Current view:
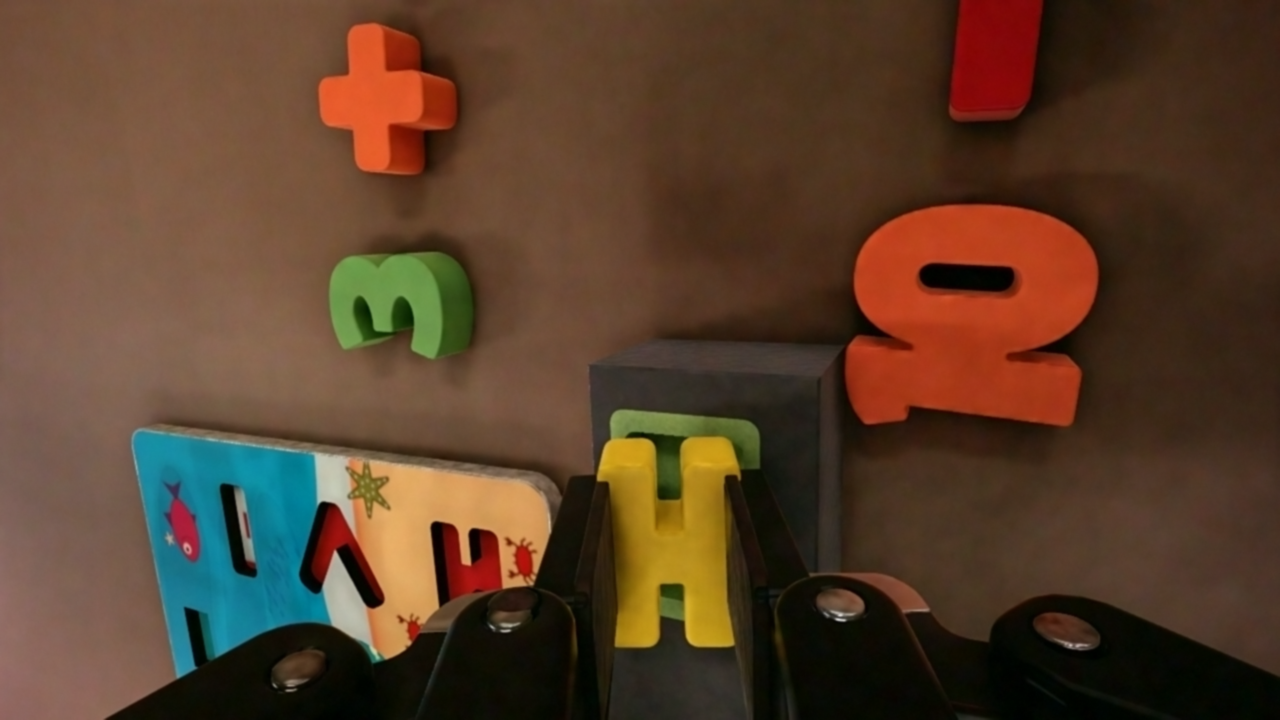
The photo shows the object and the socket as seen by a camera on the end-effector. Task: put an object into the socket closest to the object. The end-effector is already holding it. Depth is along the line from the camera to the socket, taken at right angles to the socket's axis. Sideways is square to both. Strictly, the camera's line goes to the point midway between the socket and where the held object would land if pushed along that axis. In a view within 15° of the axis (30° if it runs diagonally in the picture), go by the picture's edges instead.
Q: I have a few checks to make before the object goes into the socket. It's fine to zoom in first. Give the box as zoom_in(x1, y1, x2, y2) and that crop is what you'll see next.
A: zoom_in(480, 340, 860, 720)
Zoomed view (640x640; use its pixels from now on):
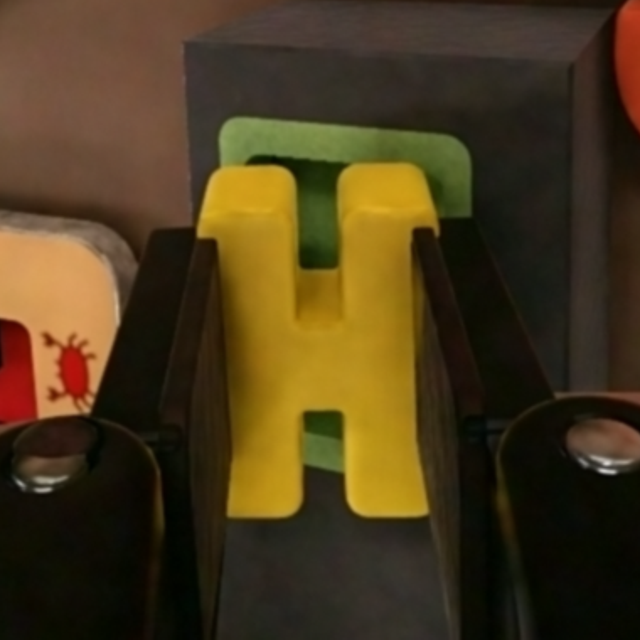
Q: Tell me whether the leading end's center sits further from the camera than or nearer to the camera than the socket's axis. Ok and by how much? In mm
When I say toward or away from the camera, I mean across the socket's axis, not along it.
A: nearer, 1.5 mm
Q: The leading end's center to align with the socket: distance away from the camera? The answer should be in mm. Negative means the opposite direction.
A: 1.5
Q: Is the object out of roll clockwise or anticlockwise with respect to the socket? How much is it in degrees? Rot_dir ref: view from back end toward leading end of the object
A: clockwise, 0.5°
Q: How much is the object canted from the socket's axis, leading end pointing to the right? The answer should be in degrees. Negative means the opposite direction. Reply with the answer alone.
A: -18.2
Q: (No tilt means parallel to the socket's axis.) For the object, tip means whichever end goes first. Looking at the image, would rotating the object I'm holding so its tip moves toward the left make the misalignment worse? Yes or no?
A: Yes
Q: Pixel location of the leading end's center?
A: (320, 307)
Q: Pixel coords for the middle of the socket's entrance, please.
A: (342, 305)
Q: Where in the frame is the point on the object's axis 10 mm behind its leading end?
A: (321, 355)
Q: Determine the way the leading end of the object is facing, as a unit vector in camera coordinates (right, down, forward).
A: [0.03, -0.21, 0.98]
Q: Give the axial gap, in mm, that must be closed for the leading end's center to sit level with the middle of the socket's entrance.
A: 5.9 mm
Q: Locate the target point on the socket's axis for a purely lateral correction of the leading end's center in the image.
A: (323, 327)
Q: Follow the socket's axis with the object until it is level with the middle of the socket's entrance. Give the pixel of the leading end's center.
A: (340, 286)
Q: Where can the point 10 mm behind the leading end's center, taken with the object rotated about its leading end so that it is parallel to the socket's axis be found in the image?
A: (281, 350)
